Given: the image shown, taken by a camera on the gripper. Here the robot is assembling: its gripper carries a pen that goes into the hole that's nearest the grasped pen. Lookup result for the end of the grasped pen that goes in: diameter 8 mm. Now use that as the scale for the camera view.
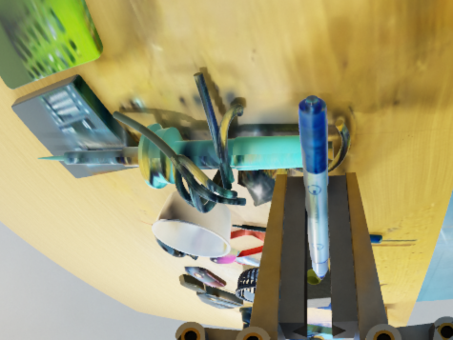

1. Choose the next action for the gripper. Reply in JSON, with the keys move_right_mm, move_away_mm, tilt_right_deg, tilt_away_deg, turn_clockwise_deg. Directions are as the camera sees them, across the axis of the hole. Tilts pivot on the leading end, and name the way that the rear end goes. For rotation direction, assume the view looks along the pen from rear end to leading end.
{"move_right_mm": -5.1, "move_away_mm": 6.9, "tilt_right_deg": 10, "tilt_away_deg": -5, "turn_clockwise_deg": 0}
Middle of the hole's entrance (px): (313, 276)
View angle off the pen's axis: 27 deg
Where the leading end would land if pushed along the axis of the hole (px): (317, 288)
